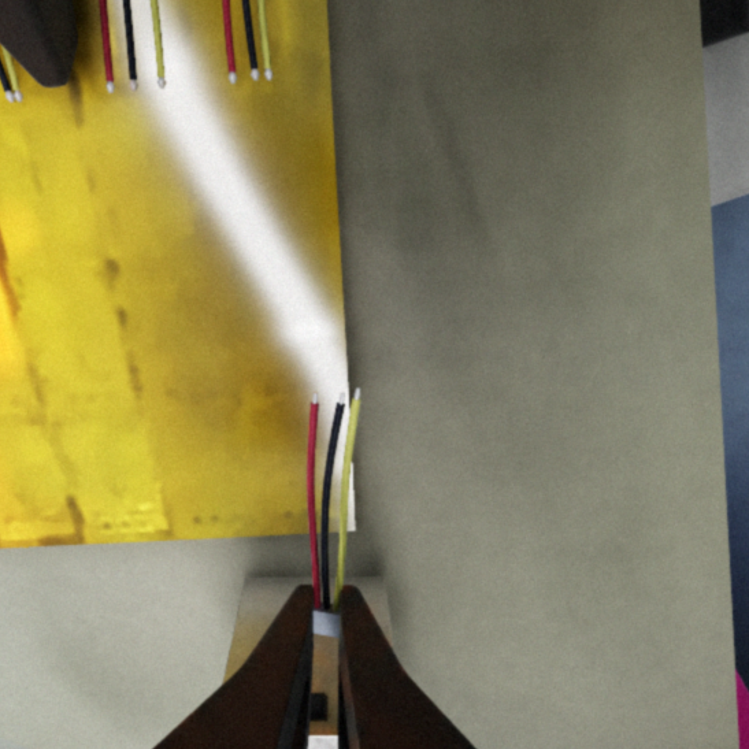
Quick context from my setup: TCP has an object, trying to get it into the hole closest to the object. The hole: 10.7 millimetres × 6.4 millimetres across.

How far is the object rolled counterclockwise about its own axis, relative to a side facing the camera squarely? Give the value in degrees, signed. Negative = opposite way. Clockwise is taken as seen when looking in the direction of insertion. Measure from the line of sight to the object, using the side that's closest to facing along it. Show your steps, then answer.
Across its leading end, its midline runs from [311, 628] to [342, 634]
Square to the camera, that would run from [310, 631] to [342, 631]
So it's rolled about 13° clockwise
=> -13
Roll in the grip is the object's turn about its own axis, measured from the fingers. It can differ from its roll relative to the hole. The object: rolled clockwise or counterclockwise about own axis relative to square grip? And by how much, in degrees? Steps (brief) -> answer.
Across its leading end, its midline runs from [311, 628] to [342, 634]
Square in the fingers, that would run from [310, 631] to [342, 631]
So it's rolled about 12° clockwise
=> Clockwise, 12°
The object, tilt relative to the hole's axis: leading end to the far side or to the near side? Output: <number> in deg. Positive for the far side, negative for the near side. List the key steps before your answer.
If it were straight, the object would be seen about 48° from end-on
It's seen about 43° from end-on
Its tail end leans 48 - 43 = 5° to the near side, so its leading end points to the far side
=> +5
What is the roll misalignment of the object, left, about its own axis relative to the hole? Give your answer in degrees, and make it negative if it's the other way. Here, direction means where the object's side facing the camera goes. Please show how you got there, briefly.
Across its leading end, its midline runs from [311, 628] to [342, 634]
Matched to the hole, that would run from [310, 631] to [342, 631]
So it's rolled about 13° left
=> +13
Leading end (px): [326, 631]
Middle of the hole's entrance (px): [298, 706]
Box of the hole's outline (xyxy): [273, 694, 324, 719]
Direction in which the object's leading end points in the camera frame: [-0.01, 0.87, 0.50]
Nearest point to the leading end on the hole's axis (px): [295, 632]
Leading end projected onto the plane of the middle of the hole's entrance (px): [327, 704]
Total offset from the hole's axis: 6.0 mm
